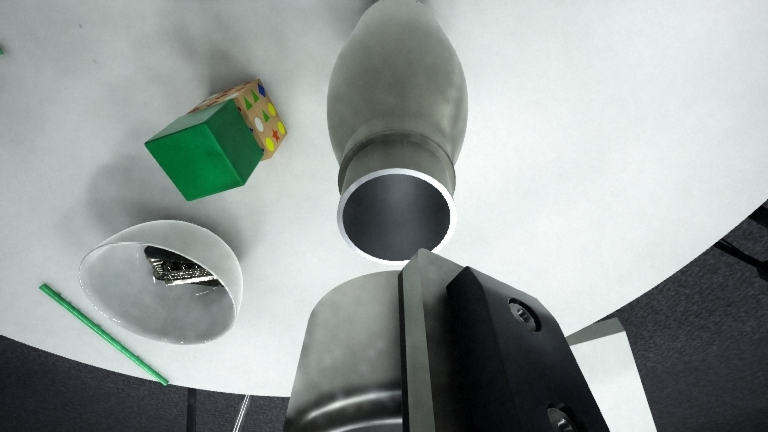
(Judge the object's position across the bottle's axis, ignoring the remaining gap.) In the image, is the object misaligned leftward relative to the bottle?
No
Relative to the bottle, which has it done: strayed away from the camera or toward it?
away
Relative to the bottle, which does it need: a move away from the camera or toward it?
toward
